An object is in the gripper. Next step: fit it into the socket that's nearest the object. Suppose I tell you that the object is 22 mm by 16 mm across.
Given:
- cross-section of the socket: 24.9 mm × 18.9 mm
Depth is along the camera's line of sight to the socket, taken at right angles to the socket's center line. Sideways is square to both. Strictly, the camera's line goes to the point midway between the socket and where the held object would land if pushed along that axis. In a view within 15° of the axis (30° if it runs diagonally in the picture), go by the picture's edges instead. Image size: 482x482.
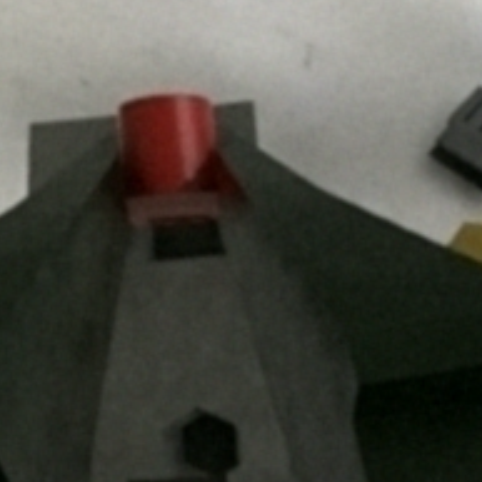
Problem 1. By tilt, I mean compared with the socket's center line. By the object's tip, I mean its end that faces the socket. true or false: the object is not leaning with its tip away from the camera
false
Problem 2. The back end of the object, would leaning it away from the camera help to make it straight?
Yes
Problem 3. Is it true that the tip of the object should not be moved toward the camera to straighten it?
No
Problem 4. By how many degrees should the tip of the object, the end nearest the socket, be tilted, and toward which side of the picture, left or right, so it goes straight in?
2° to the right
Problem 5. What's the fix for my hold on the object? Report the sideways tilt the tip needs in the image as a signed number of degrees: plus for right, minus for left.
2°
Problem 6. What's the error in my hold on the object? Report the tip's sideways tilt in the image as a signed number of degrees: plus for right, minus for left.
-2°
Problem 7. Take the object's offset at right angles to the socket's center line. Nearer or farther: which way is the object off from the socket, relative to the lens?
Farther
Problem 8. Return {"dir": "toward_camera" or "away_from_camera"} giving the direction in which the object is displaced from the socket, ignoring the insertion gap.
{"dir": "away_from_camera"}
